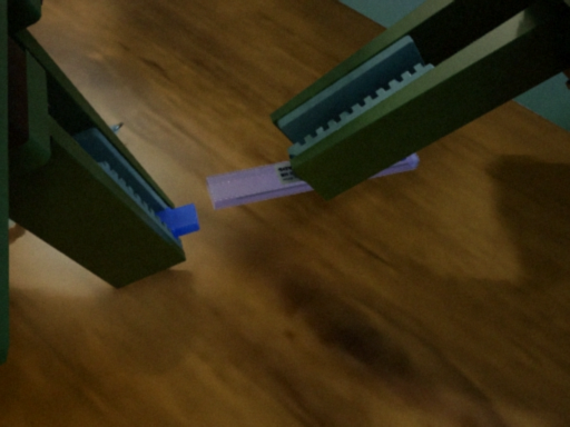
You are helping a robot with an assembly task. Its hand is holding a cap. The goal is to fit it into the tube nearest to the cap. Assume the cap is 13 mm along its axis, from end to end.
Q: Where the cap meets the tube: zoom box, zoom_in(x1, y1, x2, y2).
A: zoom_in(120, 180, 250, 310)
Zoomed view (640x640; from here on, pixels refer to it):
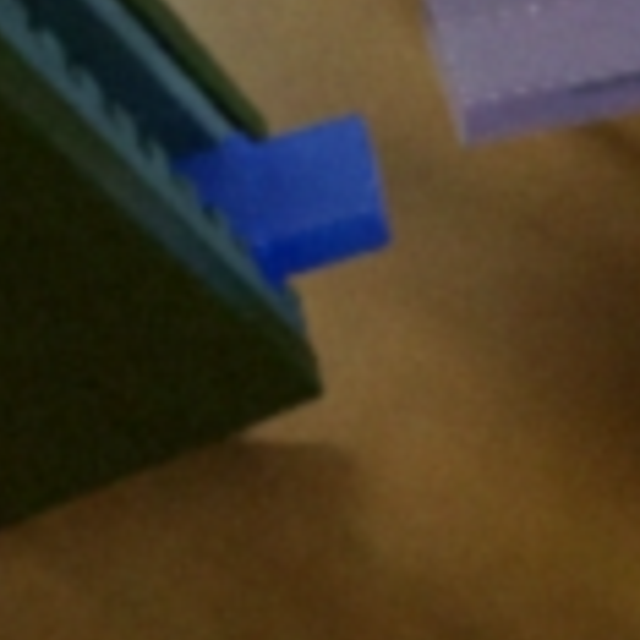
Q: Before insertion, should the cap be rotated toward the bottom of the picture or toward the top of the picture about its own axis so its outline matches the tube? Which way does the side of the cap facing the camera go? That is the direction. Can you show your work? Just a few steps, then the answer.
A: Across its leading end, its midline runs from (365, 125) to (387, 232)
Matched to the tube, that would run from (363, 120) to (389, 238)
So it's rolled about 8° toward the top of the picture
Answer: Down
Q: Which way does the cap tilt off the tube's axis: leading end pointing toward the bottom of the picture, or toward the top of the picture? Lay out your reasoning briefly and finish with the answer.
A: Leading end at (376, 178)
10 mm back along its center line: (223, 223)
If it were straight, that would be at (218, 210)
The difference has a component of 14.4 px toward the bottom of the picture
At about 15.99 px/mm, that's 14.4 / 15.99 = 0.9 mm
Its tail end leans asin(0.9 / 10) = 5° that way, so its leading end points toward the top of the picture
Answer: Up
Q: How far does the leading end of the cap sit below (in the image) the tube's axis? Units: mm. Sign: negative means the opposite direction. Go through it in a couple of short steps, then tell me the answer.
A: Leading end at (376, 178), tube at (442, 64)
Gap along the axis ≈ 5.4 mm
Pushed straight in, it lands at (459, 161)
Its miss has a component of 97.5 px toward the bottom of the picture
Scale that way ≈ 15.82 px/mm
Offset = 97.5 / 15.82 = 6.2 mm
Answer: 6.2
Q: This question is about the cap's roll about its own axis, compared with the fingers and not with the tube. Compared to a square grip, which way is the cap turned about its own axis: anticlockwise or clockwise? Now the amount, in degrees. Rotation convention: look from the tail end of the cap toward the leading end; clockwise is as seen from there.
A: 7° anticlockwise
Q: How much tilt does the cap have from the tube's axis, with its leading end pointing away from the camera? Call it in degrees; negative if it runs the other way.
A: -13
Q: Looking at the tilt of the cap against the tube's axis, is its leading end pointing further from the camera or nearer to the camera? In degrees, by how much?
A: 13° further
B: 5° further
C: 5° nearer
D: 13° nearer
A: D
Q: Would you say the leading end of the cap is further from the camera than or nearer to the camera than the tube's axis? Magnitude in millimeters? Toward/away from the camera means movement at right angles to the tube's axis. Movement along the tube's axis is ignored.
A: Hard to tell from this view: somewhere between 5.0 mm nearer and 5.0 mm further. A closer look or another angle would help.
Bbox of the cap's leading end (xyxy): [358, 108, 394, 249]
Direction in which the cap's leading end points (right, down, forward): [0.96, -0.29, 0.04]
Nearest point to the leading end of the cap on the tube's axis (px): (358, 81)
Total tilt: 14°
